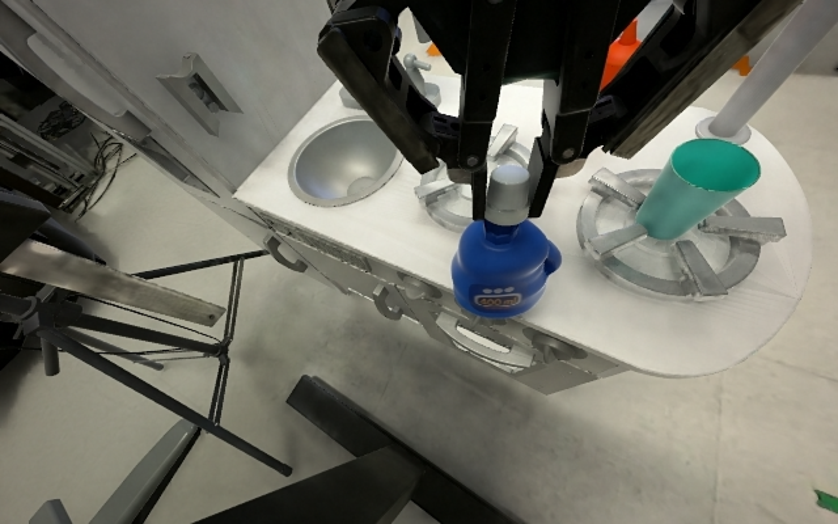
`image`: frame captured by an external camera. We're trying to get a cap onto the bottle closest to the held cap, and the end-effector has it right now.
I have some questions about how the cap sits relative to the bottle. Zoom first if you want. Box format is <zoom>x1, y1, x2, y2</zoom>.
<zoom>440, 130, 580, 270</zoom>
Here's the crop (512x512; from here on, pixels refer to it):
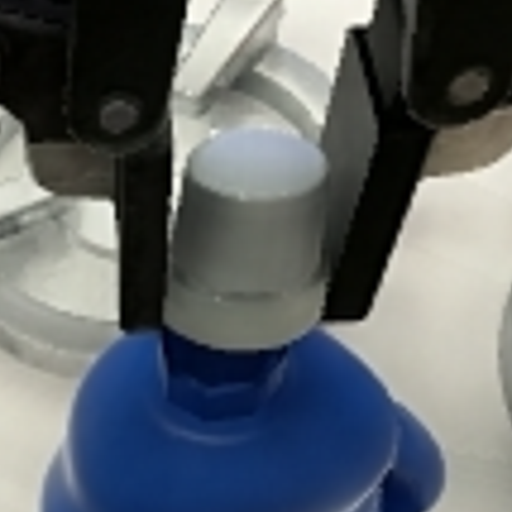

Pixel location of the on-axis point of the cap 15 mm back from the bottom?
(249, 215)

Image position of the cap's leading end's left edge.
(153, 293)

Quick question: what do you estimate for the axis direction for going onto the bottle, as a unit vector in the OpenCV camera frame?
[0.19, 0.46, 0.87]

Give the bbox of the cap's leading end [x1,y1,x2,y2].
[153, 253, 322, 353]

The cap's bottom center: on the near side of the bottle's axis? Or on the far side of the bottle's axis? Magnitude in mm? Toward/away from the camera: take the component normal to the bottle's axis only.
3.4 mm to the far side

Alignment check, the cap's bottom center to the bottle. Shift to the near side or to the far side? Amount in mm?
3.4 mm to the near side

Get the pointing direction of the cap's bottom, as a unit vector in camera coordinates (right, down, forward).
[0.09, 0.69, 0.72]

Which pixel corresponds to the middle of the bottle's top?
(221, 342)

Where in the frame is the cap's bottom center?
(236, 300)

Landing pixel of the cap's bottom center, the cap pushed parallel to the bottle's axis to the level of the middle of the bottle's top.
(233, 325)

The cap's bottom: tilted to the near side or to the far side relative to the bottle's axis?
Near side

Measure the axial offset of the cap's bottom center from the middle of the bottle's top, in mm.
6.5
